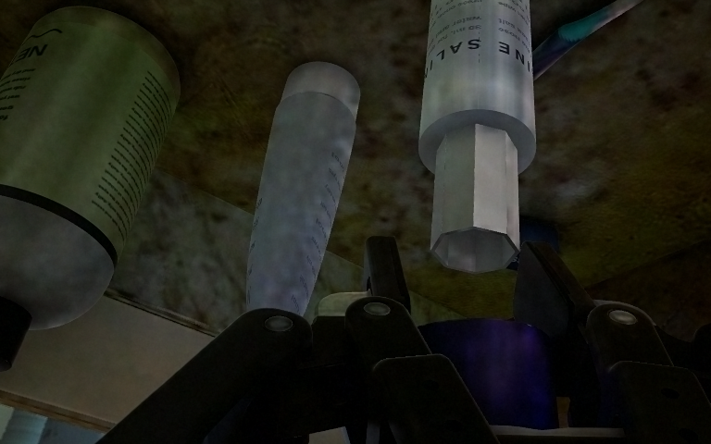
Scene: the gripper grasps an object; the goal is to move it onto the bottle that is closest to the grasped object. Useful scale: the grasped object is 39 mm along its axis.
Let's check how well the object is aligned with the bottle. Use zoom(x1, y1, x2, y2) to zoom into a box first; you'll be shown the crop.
zoom(310, 120, 620, 430)
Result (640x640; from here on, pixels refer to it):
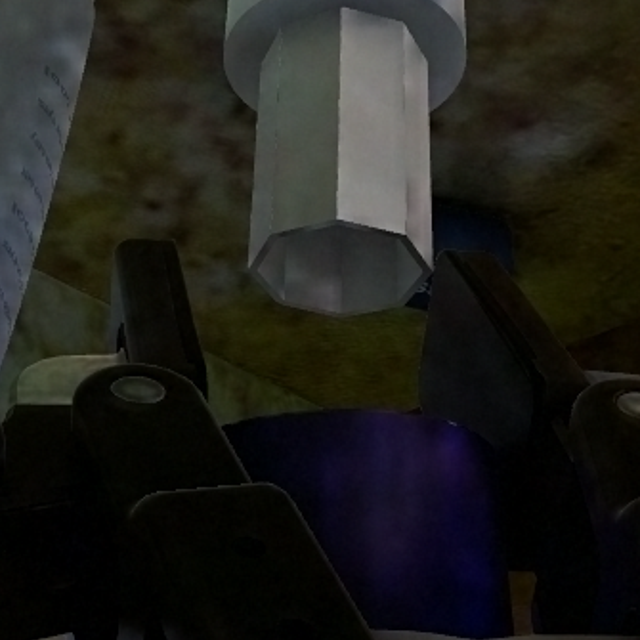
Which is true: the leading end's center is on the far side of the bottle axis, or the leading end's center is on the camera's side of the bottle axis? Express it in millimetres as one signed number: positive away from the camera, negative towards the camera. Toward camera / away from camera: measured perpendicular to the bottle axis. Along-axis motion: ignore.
-12.2
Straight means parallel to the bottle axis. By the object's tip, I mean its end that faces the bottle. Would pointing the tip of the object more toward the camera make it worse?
Yes
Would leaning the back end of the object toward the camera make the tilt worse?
No
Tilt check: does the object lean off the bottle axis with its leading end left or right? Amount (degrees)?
5° left
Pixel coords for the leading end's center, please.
[329, 462]
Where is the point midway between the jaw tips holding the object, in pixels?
[296, 310]
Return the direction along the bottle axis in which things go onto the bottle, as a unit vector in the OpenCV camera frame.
[0.12, -0.82, 0.57]
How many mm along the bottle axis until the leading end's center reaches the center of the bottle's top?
32.9 mm
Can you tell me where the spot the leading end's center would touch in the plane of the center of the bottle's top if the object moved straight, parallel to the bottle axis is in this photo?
[335, 217]
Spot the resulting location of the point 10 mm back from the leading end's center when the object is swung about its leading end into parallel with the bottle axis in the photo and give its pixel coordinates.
[327, 548]
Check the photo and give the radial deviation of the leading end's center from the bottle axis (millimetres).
12.3
